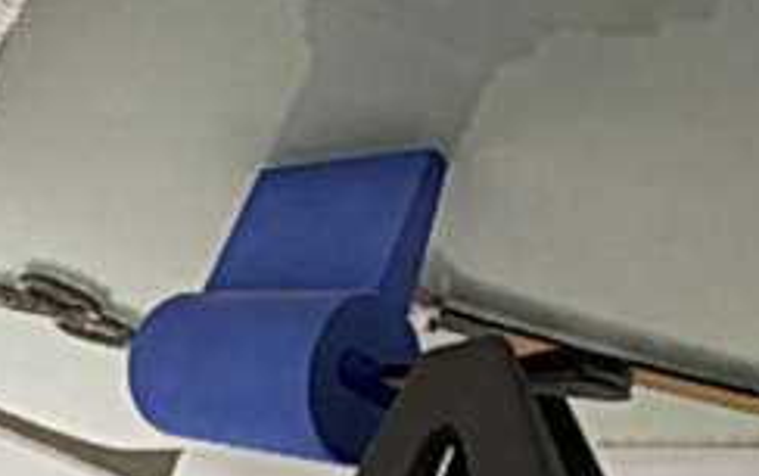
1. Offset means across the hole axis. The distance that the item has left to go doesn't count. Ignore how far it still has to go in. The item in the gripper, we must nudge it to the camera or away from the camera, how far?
To the camera, 5 mm.
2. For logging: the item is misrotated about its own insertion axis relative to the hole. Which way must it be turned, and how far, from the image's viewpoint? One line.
clockwise 7 degrees
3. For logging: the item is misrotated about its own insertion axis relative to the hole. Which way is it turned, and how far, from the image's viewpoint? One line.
counterclockwise 7 degrees
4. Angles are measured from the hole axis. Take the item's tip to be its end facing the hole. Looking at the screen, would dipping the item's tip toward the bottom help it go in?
No
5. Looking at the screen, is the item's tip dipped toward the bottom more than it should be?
Yes
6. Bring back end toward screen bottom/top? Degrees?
Toward screen bottom, 5°
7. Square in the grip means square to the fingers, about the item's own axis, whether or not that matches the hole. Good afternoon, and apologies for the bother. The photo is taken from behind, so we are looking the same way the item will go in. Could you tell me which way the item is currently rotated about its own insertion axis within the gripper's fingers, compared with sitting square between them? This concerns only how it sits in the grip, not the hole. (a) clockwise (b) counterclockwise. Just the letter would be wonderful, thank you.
b
